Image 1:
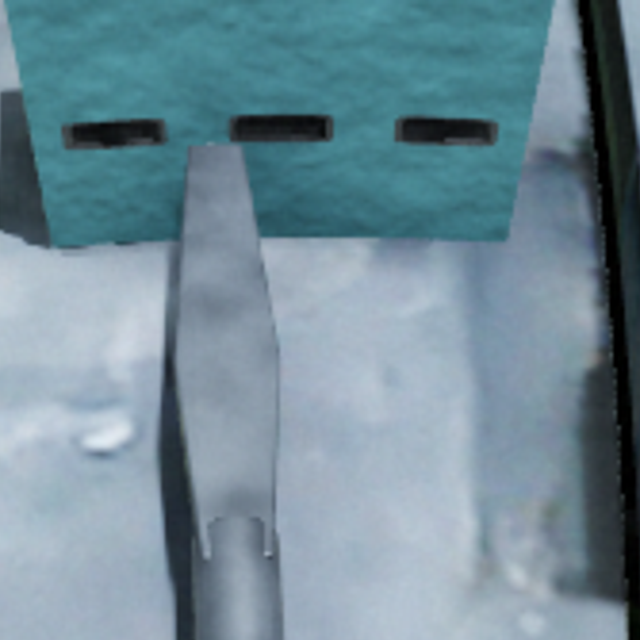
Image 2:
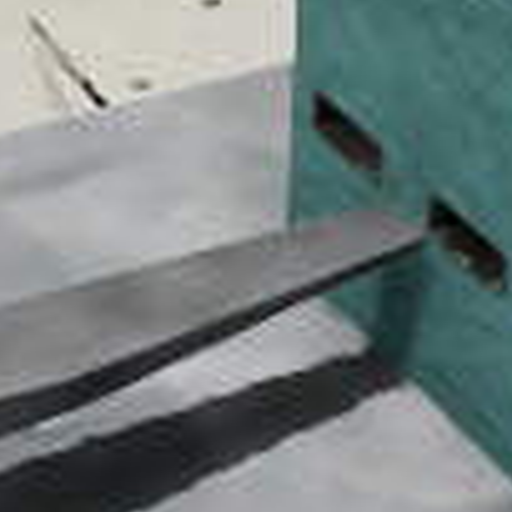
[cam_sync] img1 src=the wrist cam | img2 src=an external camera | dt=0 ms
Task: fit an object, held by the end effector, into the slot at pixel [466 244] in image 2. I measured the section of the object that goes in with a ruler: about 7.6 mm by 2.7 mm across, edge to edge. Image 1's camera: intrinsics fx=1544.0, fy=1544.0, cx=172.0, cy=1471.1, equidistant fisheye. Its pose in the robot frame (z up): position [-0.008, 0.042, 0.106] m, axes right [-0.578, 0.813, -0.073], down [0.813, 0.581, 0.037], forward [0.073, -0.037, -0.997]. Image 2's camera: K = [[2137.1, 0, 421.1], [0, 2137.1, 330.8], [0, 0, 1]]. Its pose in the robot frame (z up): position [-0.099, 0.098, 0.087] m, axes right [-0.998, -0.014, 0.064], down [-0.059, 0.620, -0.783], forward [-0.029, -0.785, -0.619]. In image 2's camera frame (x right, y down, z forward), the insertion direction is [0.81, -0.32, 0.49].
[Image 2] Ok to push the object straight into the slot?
Not yet. Move the object 3.0 mm toward the bottom of the picture and 5.6 mm nearer to the camera. Then slide it straight in.

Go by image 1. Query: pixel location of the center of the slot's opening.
(280, 128)

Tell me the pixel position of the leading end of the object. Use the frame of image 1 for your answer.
(214, 146)

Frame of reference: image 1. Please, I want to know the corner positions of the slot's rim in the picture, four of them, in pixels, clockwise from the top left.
(235, 117), (326, 116), (325, 140), (236, 141)

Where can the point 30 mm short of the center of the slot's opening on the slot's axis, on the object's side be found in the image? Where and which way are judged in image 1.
(297, 351)

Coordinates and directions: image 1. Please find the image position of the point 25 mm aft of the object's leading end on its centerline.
(225, 327)

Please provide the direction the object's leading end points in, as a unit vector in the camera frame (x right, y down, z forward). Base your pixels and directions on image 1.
[-0.02, -1.00, -0.03]

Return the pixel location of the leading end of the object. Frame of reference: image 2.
(408, 222)

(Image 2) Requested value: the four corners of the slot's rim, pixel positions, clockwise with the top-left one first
(434, 195), (504, 256), (499, 295), (431, 233)

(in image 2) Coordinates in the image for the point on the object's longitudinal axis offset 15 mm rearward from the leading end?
(233, 285)

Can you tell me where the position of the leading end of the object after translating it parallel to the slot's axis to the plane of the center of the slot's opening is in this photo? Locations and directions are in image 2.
(415, 219)

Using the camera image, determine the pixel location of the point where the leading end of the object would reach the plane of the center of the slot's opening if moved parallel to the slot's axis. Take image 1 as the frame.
(214, 141)
